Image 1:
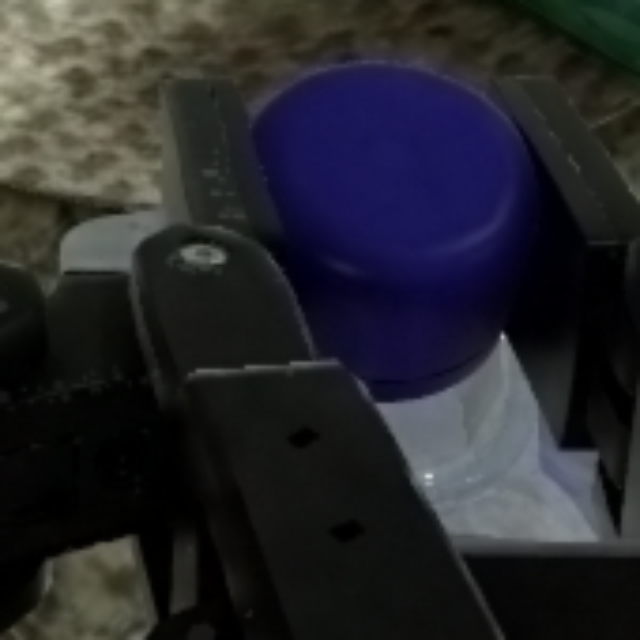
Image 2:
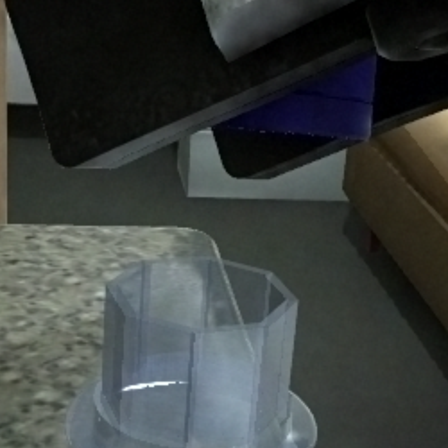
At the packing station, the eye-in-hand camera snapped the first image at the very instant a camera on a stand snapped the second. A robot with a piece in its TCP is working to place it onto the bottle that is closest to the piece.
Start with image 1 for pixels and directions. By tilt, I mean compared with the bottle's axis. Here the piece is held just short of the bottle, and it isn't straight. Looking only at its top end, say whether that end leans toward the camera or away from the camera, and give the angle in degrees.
Away from the camera, 8.2°
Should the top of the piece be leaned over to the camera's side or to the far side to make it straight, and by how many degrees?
To the camera's side, 8.2 degrees.
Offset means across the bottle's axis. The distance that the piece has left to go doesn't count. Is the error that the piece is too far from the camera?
No
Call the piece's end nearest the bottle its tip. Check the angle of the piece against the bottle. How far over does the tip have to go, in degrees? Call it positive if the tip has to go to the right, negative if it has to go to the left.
+15.0°
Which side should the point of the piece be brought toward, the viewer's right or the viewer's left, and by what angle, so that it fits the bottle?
The viewer's right, 15.0°
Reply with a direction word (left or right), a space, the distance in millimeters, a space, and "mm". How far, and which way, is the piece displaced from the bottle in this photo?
left 2.0 mm
